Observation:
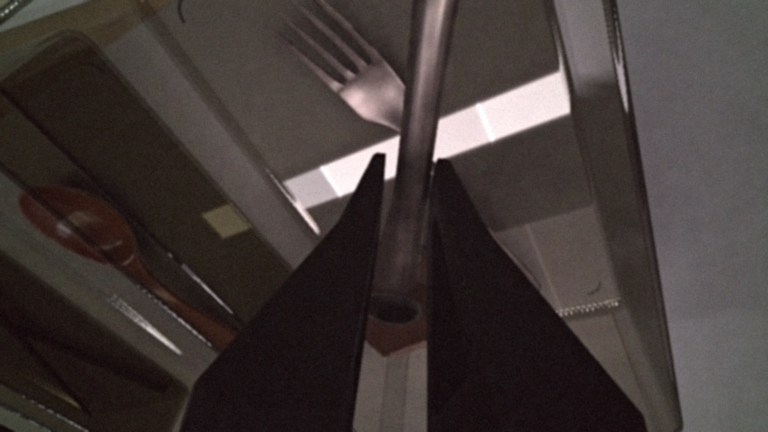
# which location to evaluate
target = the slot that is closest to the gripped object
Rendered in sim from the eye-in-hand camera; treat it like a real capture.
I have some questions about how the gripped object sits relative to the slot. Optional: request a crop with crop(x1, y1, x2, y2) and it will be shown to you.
crop(250, 170, 460, 380)
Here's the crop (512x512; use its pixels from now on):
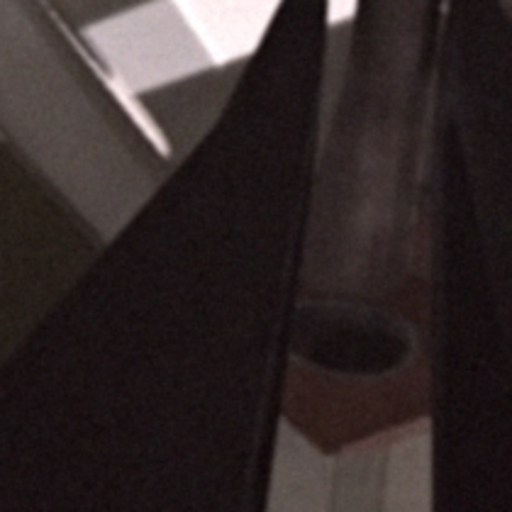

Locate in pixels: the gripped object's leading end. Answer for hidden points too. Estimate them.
(345, 294)

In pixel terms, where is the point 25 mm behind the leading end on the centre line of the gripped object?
(357, 201)

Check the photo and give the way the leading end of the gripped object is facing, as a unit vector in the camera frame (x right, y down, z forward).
[-0.05, 0.65, 0.76]

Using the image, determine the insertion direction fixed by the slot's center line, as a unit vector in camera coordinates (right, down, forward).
[0.14, 0.31, 0.94]

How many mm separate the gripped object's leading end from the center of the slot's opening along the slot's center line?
Unclear from nearly end-on: roughly 0 to 16 mm. A look from the side would help.

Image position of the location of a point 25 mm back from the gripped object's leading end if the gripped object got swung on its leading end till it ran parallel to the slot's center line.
(323, 266)

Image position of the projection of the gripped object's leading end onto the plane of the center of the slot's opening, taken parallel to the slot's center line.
(349, 299)

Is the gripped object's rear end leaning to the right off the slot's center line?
Yes

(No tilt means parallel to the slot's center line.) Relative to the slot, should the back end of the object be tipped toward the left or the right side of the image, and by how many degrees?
Toward the left side, 10 degrees

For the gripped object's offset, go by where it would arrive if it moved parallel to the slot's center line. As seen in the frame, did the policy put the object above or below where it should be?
Above

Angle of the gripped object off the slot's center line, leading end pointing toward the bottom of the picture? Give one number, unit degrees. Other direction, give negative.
22

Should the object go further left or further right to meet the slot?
left

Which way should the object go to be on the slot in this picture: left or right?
left
